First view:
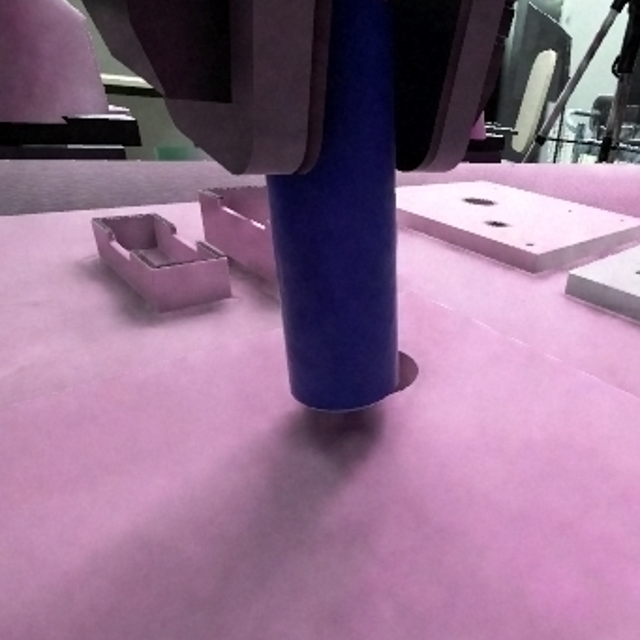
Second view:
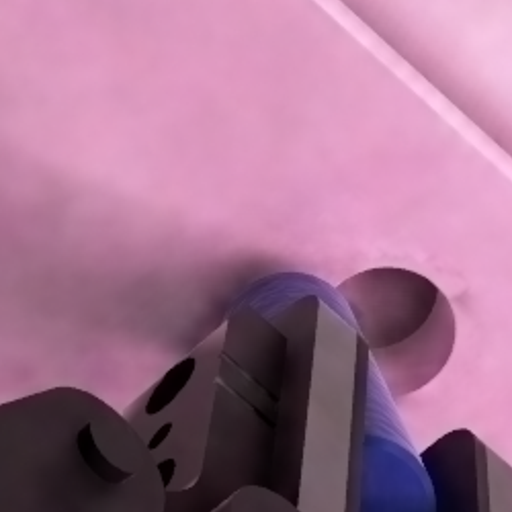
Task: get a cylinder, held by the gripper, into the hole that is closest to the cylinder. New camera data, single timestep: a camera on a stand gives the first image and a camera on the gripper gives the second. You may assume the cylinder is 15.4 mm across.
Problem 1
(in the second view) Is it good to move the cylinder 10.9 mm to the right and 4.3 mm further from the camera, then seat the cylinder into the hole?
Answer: No. Swing the cylinder's back end 4 degrees to the left and 2 degrees further from the camera, pivoting on its leading end. Then make that move, and guide it straight in.
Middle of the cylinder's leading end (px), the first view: (346, 385)
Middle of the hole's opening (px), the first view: (371, 368)
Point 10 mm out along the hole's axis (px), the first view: (372, 317)
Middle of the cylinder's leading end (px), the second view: (287, 334)
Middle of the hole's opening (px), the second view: (384, 333)
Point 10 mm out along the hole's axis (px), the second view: (394, 369)
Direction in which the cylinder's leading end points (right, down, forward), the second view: [-0.14, -0.26, 0.96]
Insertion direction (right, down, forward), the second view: [-0.09, -0.31, 0.95]
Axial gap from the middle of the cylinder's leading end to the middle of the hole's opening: 4.1 mm
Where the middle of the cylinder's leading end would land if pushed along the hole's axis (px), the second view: (284, 320)
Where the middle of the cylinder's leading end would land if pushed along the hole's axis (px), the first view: (346, 408)
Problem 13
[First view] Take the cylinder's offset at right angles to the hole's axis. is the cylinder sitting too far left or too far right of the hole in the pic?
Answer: too far left
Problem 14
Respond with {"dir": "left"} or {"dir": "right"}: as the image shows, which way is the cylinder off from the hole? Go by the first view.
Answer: {"dir": "left"}
